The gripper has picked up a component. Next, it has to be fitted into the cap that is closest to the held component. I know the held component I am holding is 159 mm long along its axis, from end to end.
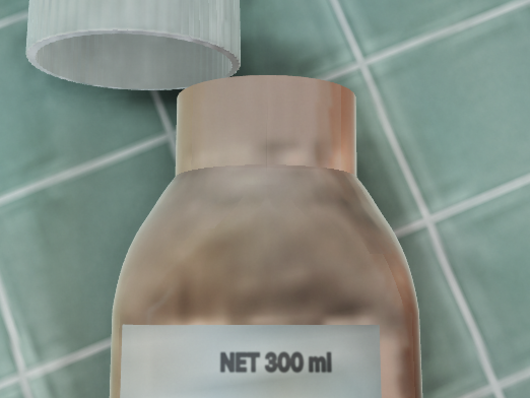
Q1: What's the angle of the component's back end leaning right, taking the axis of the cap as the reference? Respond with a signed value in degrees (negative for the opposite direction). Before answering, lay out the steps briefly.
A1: Leading end at x=266, y=100
50 mm back along its center line: x=265, y=364
If it were straight, that would be at x=266, y=364
The difference has a component of 1.9 px left
At about 5.4 px/mm, that's 1.9 / 5.4 = 0.4 mm
Its back end leans asin(0.4 / 50) = 0° that way
So: 0
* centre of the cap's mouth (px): x=135, y=64
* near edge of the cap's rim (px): x=126, y=33
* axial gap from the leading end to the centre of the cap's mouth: 7.1 mm
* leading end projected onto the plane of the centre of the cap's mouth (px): x=266, y=65
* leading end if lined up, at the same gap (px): x=135, y=100
